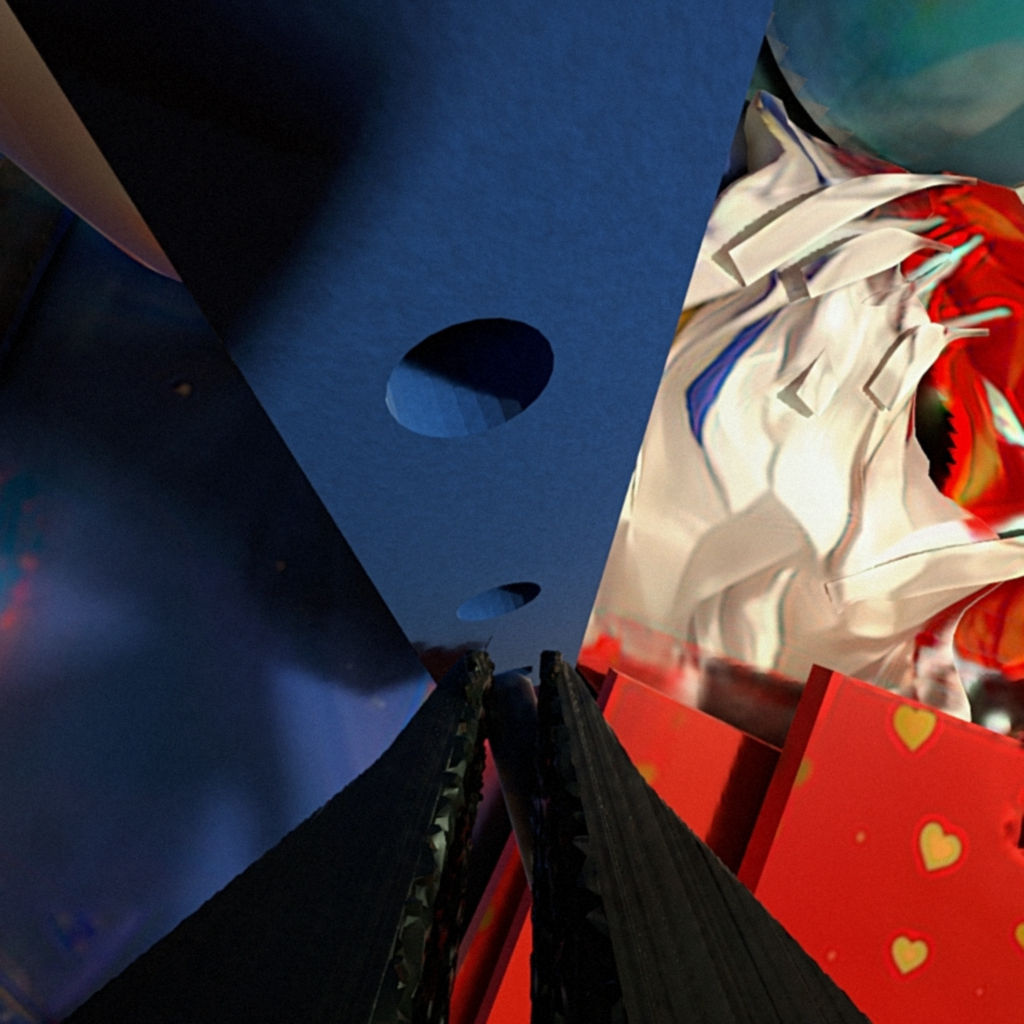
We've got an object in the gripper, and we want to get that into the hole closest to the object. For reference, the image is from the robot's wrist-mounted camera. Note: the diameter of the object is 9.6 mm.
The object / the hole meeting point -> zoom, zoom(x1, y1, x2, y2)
zoom(370, 510, 690, 830)
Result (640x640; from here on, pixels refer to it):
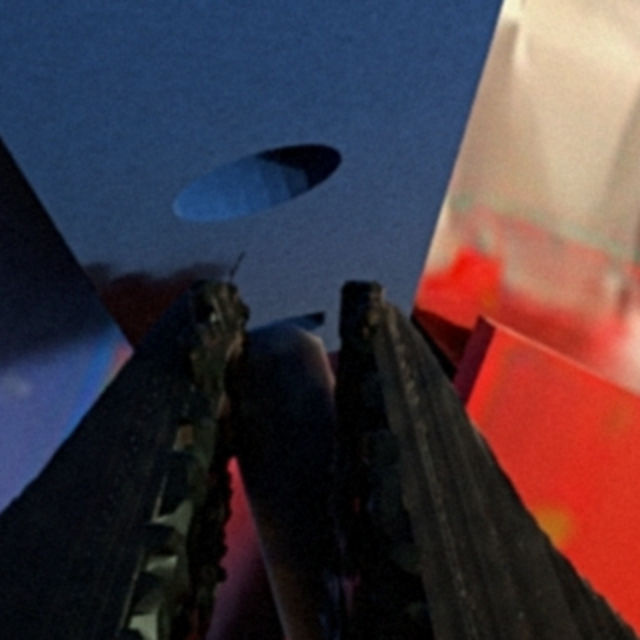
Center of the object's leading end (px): (258, 329)
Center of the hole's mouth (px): (258, 184)
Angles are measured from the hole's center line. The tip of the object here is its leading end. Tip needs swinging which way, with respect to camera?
Away from the camera.
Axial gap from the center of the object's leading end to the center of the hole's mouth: 6 mm
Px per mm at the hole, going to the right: 13.5
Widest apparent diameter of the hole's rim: 177 px
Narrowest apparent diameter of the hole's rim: 57 px
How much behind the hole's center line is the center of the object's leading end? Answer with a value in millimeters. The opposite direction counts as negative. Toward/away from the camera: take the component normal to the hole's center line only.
17
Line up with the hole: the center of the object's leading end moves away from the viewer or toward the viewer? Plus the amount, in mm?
Toward, 17 mm
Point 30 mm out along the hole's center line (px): (394, 613)
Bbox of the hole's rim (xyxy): [172, 143, 341, 221]
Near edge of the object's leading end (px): (258, 333)
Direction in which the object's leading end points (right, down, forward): [-0.29, -0.94, 0.15]
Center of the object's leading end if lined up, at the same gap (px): (284, 265)
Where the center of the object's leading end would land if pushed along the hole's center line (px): (236, 257)
